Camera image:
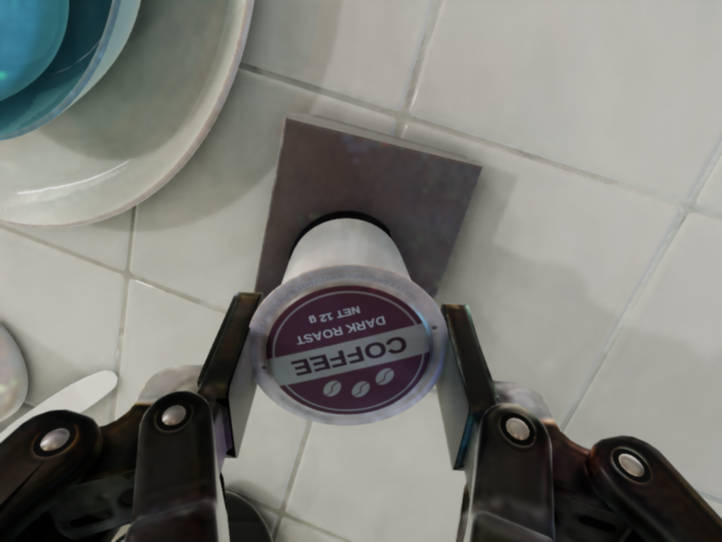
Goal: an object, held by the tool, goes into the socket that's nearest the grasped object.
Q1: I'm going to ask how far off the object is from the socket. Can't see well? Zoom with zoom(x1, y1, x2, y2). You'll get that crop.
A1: zoom(220, 160, 490, 430)
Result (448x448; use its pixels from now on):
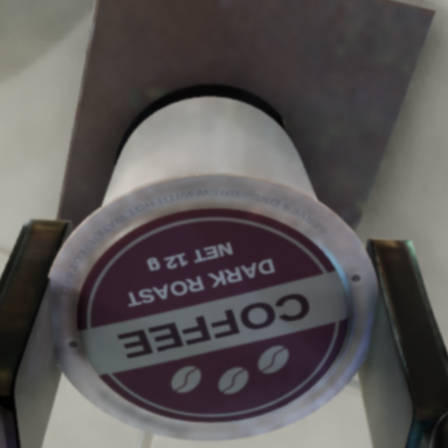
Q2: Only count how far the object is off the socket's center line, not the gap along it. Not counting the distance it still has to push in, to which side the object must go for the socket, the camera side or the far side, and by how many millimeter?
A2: To the far side, 2.6 mm.
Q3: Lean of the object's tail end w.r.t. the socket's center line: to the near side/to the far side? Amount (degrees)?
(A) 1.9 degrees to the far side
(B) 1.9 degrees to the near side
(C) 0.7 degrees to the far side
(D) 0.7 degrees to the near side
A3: A
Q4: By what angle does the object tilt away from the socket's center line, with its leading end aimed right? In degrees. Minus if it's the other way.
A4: 6.9
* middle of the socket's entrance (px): [207, 172]
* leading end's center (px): [209, 179]
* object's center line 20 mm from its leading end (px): [210, 232]
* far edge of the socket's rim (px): [229, 249]
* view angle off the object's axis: 28.5 degrees
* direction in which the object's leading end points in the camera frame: [-0.04, -0.48, 0.87]
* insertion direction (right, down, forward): [-0.15, -0.43, 0.89]
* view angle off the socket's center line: 25.3 degrees
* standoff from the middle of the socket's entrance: 8.6 mm
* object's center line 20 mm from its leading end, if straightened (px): [222, 225]
